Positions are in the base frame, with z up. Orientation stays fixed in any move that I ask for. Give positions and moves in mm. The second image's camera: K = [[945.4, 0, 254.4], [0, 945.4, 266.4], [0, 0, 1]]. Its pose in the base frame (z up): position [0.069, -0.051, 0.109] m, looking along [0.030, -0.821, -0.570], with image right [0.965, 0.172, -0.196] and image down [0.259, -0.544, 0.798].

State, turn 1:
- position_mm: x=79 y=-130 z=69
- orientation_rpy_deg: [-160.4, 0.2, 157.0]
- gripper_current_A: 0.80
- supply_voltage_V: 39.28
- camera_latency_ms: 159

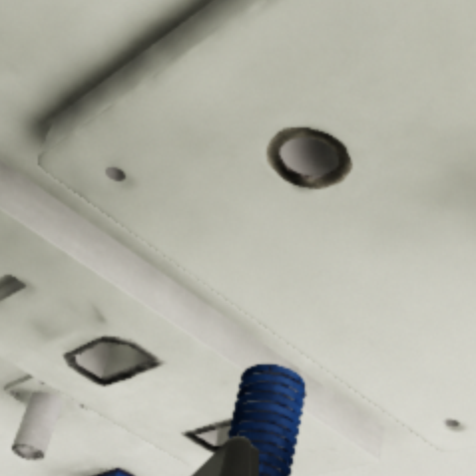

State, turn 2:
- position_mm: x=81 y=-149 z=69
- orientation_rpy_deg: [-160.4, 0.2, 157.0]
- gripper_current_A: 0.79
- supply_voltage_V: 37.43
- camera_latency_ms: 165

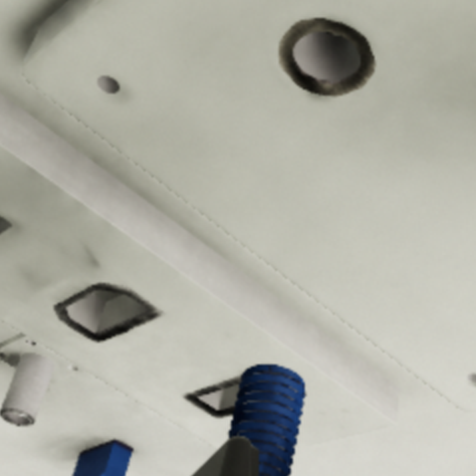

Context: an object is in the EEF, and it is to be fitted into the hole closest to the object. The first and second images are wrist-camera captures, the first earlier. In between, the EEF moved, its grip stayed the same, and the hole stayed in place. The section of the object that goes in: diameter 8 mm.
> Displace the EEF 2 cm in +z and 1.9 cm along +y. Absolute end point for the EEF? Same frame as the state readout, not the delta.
x=81 y=-130 z=89
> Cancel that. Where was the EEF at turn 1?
x=79 y=-130 z=69
